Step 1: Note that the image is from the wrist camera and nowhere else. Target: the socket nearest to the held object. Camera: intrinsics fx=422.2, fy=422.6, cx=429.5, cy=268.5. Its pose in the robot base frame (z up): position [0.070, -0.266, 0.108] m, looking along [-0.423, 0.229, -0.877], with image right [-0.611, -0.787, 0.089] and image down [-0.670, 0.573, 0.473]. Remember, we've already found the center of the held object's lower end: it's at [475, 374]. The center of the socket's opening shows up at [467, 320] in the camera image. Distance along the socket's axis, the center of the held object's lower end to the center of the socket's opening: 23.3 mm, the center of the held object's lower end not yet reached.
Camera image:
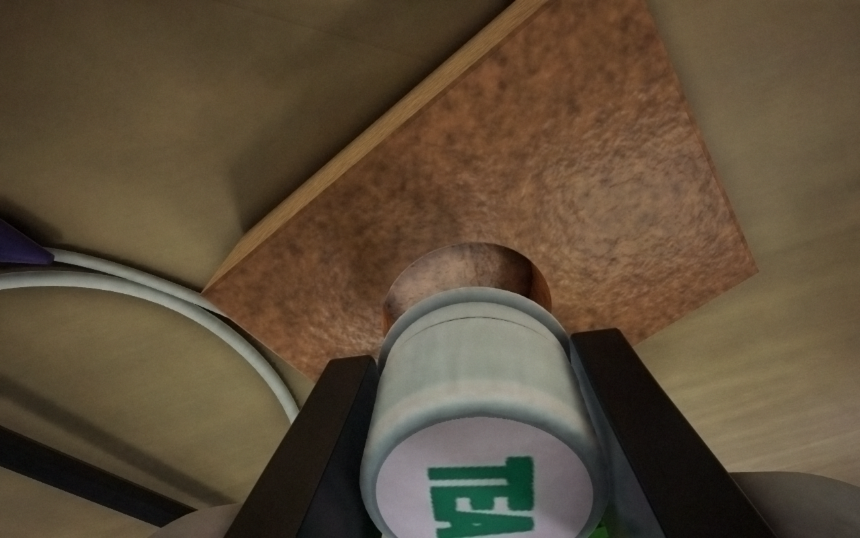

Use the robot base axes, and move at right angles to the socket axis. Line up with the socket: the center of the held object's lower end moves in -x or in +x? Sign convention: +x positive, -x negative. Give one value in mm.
-6

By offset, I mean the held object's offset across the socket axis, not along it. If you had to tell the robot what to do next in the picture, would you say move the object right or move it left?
I'd say move it right.

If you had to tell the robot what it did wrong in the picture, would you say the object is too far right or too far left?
I'd say it's too far left.

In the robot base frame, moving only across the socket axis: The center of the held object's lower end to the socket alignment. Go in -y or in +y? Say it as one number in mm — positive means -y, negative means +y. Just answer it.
-1

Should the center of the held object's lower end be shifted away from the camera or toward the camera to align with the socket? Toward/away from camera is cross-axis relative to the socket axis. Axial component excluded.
Away

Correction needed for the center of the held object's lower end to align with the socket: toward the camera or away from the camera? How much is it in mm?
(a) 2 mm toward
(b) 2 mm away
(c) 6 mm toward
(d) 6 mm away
d

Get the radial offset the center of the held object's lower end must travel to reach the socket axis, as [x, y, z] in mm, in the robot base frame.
[-6.1, 1.2, 0.0]

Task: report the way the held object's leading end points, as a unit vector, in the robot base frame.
[-0.16, -0.07, -0.98]

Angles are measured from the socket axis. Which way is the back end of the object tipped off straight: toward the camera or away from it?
The back end is tipped toward the camera.

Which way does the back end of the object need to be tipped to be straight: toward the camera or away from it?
The back end needs to be tipped away from the camera.

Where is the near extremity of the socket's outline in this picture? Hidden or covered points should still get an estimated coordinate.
[447, 245]

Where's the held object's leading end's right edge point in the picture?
[574, 355]

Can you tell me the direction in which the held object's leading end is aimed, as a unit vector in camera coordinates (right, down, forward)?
[0.06, -0.40, 0.92]

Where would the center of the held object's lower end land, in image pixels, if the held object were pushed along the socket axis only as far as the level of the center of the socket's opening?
[455, 299]
